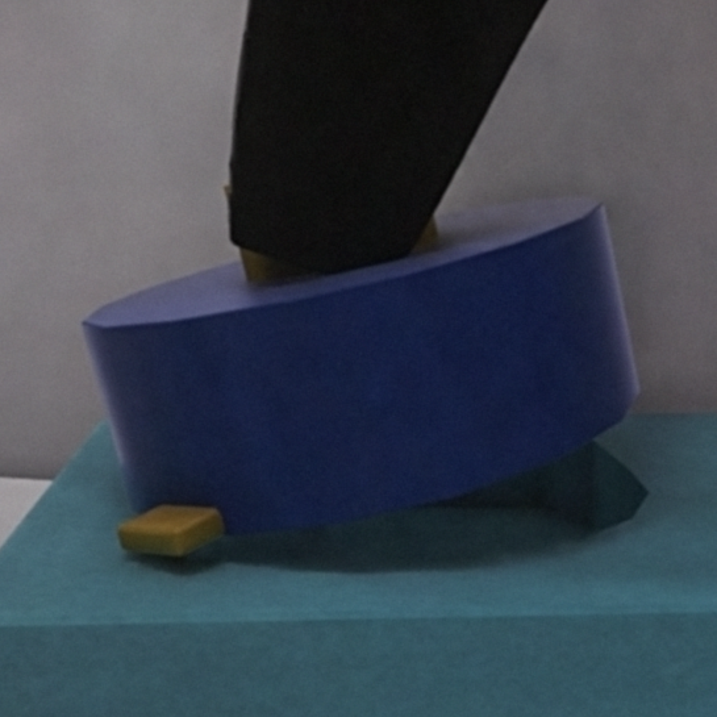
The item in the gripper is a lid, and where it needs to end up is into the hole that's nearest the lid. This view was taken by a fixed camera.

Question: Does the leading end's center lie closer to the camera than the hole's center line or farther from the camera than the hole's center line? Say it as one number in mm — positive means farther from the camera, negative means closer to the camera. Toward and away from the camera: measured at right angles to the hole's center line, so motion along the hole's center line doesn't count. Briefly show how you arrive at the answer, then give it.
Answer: Leading end at (386,440), hole at (397,483)
Gap along the axis ≈ 8.4 mm
Pushed straight in, it lands at (386,497)
Its miss has a component of 14.8 px closer to the camera
Scale that way ≈ 1.81 px/mm
Offset = 14.8 / 1.81 = 8.2 mm
Answer: -8.2
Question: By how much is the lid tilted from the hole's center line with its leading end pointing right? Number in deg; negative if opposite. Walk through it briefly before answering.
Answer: Leading end at (386,440)
20 mm back along its center line: (353,302)
If it were straight, that would be at (386,298)
The difference has a component of 32.3 px left
At about 7.28 px/mm, that's 32.3 / 7.28 = 4.4 mm
Its rear end leans asin(4.4 / 20) = 13° that way, so its leading end points right
Answer: 13
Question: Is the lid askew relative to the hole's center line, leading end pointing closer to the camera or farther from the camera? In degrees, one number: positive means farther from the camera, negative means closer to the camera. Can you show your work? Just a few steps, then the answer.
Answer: If it were straight, the lid would be seen about 77° from end-on
It's seen about 76° from end-on
Its rear end leans 77 - 76 = 1° closer to the camera, so its leading end points farther from the camera
Answer: 1
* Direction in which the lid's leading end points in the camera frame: [0.22, 0.96, 0.20]
